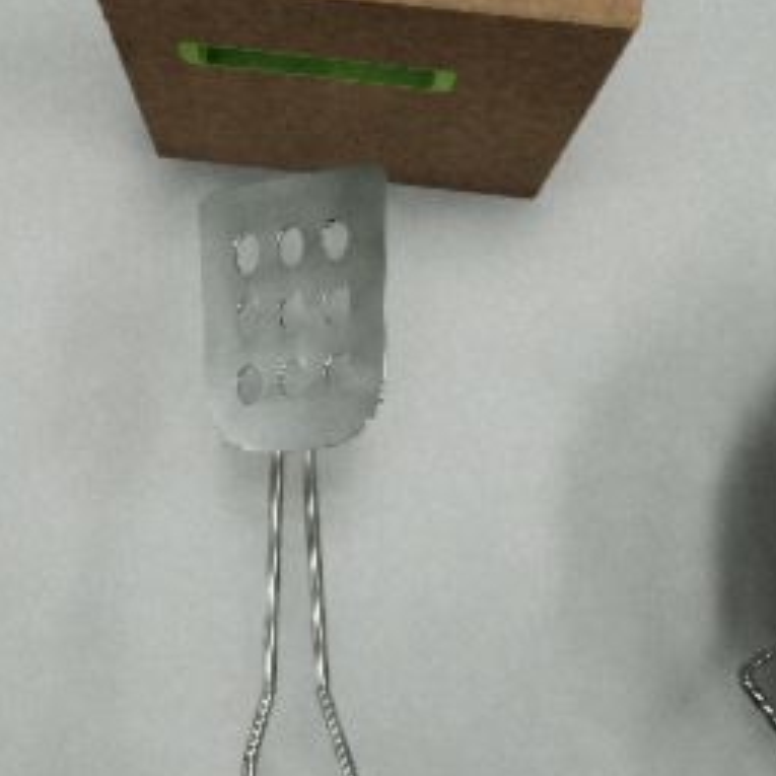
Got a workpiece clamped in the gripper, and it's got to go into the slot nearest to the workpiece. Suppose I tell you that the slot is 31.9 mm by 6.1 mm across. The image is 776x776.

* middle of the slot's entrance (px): (315, 67)
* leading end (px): (289, 177)
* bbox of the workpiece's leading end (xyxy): [200, 159, 384, 193]
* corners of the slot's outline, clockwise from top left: (196, 44), (436, 71), (432, 89), (200, 63)
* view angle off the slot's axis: 69 degrees
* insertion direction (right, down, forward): [0.13, -0.99, -0.01]
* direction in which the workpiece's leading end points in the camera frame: [-0.01, -1.00, 0.09]
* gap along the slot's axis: 15 mm
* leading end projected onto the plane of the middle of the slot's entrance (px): (304, 65)
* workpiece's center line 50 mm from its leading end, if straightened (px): (242, 547)

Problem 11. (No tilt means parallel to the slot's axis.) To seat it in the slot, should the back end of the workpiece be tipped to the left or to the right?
left

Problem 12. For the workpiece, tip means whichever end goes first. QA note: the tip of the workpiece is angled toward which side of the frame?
Left

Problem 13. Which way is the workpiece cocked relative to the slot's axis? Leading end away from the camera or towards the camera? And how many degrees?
away, 6 degrees

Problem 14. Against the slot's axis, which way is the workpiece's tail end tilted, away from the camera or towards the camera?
towards

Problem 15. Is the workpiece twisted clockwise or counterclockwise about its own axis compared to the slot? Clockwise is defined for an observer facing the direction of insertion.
counterclockwise

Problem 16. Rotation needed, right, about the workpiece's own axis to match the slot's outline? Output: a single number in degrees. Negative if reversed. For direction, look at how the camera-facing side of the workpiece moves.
21
